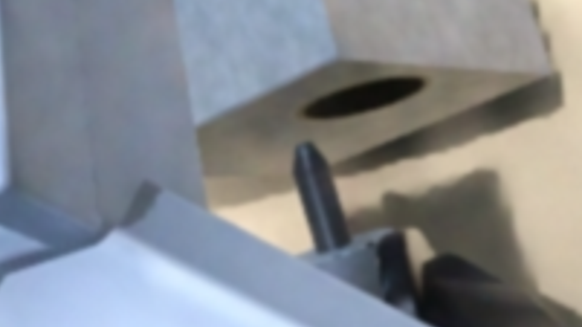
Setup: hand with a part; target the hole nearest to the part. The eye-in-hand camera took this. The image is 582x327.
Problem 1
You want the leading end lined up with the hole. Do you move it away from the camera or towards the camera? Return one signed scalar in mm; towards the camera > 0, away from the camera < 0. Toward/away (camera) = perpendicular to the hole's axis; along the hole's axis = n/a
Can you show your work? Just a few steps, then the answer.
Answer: Leading end at (303, 143), hole at (364, 98)
Gap along the axis ≈ 5.8 mm
Pushed straight in, it lands at (295, 109)
Its miss has a component of 6.4 px towards the camera
Scale that way ≈ 1.36 px/mm
Offset = 6.4 / 1.36 = 4.7 mm
Answer: -4.7
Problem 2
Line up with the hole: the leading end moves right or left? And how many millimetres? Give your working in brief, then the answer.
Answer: Leading end at (303, 143), hole at (364, 98)
Gap along the axis ≈ 5.8 mm
Pushed straight in, it lands at (295, 109)
Its miss has a component of 69.9 px left
Scale that way ≈ 6.04 px/mm
Offset = 69.9 / 6.04 = 11.6 mm
Answer: Right, 11.6 mm
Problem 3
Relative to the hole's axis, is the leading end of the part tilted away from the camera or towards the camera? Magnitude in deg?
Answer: Towards, 12°
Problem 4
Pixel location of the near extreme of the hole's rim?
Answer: (362, 83)
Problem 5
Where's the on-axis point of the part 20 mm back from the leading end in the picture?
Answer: (339, 263)
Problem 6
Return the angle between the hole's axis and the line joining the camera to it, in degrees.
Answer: 77°
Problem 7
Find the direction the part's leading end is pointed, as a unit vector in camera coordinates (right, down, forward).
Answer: [-0.30, -0.95, 0.10]
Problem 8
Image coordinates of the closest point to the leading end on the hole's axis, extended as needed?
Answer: (372, 131)
